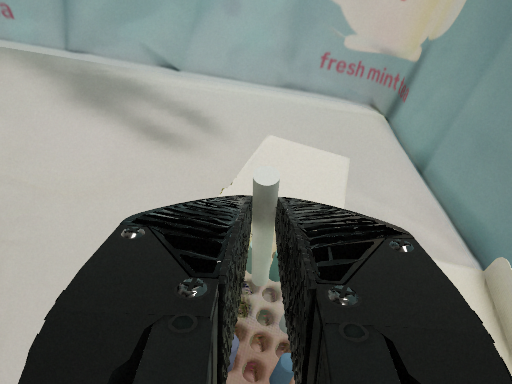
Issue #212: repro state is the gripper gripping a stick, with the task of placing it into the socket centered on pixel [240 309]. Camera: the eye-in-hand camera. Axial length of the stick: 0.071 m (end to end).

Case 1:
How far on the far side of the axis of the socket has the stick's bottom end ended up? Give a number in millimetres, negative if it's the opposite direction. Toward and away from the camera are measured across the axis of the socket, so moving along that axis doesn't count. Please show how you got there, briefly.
Lower end at x=259, y=278, socket at x=240, y=309
Gap along the axis ≈ 22.0 mm
Pushed straight in, it lands at x=251, y=305
Its miss has a component of 7.7 px farther from the camera
Scale that way ≈ 1.76 px/mm
Offset = 7.7 / 1.76 = 4.4 mm
So: 4.4
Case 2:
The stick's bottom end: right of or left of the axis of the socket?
right
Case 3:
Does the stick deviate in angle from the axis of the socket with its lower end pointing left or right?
right
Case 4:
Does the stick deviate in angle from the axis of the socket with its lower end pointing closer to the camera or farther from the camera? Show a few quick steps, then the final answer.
If it were straight, the stick would be seen about 38° from end-on
It's seen about 27° from end-on
Its back end leans 38 - 27 = 11° closer to the camera, so its lower end points farther from the camera
So: farther
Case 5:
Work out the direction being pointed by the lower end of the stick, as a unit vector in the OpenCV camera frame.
[-0.02, 0.65, 0.76]
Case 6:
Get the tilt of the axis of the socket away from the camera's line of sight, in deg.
33
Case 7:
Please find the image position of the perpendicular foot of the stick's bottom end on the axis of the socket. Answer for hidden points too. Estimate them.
x=248, y=283
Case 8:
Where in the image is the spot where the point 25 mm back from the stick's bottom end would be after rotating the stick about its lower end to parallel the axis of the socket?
x=271, y=243
